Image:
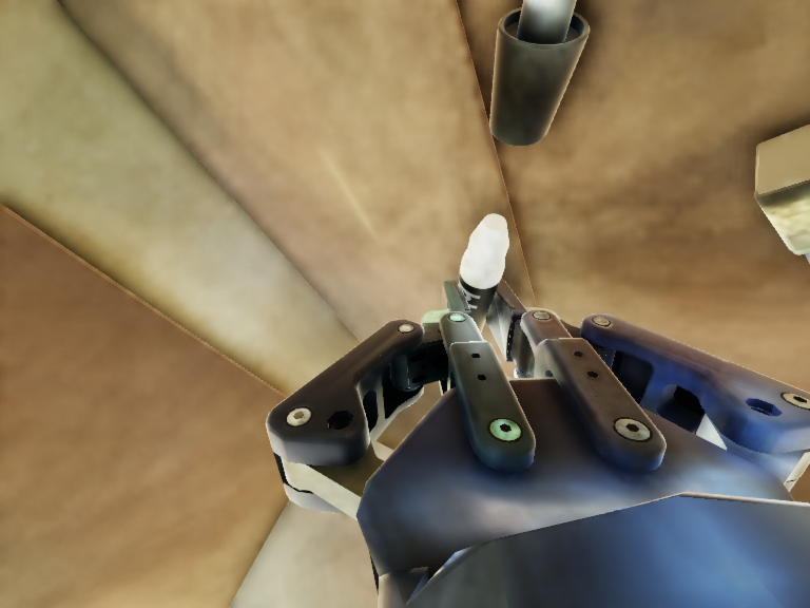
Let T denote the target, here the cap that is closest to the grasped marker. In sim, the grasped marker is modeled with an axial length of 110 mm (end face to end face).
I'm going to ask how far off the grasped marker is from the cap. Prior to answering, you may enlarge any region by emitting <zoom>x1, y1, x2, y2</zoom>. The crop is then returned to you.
<zoom>420, 100, 670, 350</zoom>
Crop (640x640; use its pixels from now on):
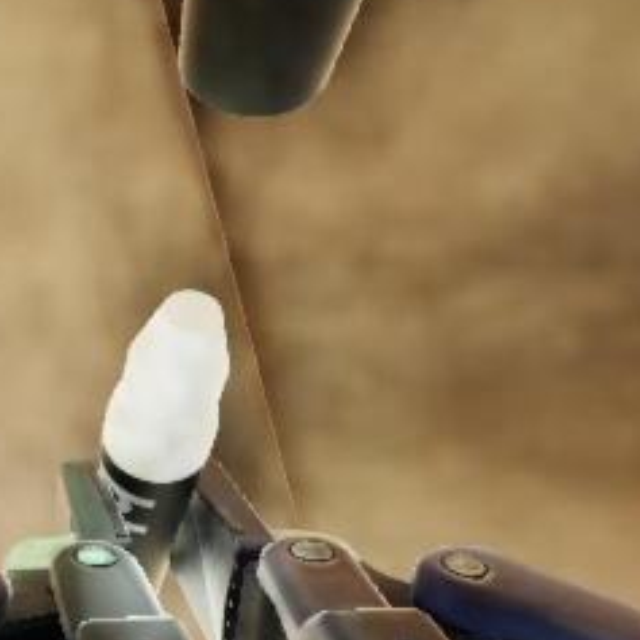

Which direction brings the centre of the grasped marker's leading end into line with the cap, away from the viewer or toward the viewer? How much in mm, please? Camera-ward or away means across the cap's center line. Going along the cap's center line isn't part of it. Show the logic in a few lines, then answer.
Leading end at [192, 311], cap at [252, 69]
Gap along the axis ≈ 33.2 mm
Pushed straight in, it lands at [248, 86]
Its miss has a component of 17.2 px toward the viewer
Scale that way ≈ 5.93 px/mm
Offset = 17.2 / 5.93 = 2.9 mm
So: away, 2.9 mm

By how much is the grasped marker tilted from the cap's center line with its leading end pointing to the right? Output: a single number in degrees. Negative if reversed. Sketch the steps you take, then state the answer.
Leading end at [192, 311]
50 mm back along its center line: [136, 508]
If it were straight, that would be at [144, 505]
The difference has a component of 7.5 px to the left
At about 5.61 px/mm, that's 7.5 / 5.61 = 1.3 mm
Its back end leans asin(1.3 / 50) = 1° that way, so its leading end points to the right
So: 1
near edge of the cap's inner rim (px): [241, 112]
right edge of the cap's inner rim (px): [324, 79]
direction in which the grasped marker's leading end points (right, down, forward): [-0.01, -0.52, -0.86]
